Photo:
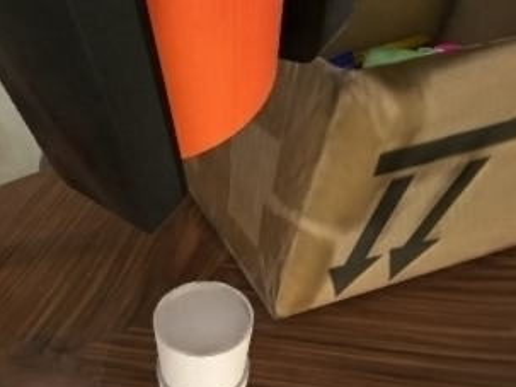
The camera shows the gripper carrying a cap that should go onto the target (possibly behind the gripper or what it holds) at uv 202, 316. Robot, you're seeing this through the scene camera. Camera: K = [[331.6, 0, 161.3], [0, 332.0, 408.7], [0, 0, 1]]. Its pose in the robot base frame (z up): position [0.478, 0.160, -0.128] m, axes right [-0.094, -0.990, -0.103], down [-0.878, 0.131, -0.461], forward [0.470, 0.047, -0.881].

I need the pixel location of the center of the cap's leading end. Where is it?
(173, 86)

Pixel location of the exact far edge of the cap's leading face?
(171, 21)

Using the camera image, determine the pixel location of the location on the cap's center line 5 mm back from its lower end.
(167, 38)

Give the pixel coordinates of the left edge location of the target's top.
(152, 319)

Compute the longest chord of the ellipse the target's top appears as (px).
101 px

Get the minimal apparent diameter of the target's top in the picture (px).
76 px

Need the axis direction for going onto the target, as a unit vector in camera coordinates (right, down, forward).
[0.10, 0.46, 0.88]

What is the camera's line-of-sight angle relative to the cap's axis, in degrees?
59°

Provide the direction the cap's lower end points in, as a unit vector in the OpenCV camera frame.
[0.20, 0.25, 0.95]

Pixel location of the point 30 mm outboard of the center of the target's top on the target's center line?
(203, 182)

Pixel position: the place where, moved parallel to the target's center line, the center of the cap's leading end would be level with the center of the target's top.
(185, 304)

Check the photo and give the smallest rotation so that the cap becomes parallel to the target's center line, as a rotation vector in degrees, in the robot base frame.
[7, 12, 0]

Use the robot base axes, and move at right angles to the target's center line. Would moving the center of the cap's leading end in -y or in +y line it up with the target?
-y

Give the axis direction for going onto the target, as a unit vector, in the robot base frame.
[0.00, 0.00, -1.00]

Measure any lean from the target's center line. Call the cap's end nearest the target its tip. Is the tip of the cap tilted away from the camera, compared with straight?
Yes

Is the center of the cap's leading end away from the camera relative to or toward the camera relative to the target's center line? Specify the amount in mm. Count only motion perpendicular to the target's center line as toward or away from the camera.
away, 4.3 mm

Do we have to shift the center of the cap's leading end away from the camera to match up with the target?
no

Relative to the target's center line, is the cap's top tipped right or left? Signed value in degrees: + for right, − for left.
-5

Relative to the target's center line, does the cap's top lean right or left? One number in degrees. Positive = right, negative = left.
-5
